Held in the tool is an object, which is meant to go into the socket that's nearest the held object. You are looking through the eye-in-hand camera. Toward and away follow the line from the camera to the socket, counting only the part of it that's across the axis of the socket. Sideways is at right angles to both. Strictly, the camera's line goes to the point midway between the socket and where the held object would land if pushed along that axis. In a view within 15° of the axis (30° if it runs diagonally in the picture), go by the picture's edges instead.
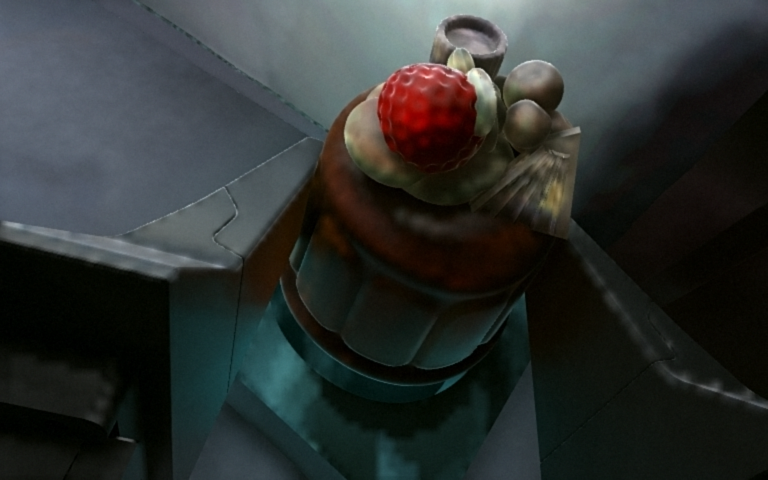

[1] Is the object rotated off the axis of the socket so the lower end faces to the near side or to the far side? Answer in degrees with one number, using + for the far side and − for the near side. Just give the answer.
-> 0

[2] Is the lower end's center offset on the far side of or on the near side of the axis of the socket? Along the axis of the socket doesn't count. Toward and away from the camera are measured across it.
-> far side

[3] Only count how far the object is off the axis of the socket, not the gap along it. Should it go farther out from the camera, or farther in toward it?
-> Farther in toward the camera, 0.7 mm.

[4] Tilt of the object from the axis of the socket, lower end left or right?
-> right

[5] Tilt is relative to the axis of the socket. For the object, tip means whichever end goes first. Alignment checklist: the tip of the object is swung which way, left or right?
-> right

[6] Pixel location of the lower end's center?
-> [399, 272]

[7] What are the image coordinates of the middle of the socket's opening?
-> [387, 285]

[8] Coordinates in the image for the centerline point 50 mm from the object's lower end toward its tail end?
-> [466, 141]

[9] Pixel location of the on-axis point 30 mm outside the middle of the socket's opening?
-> [425, 229]

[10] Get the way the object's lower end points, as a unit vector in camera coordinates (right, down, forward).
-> [-0.24, 0.55, 0.80]

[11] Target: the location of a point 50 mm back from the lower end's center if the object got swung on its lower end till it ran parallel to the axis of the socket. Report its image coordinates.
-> [482, 151]
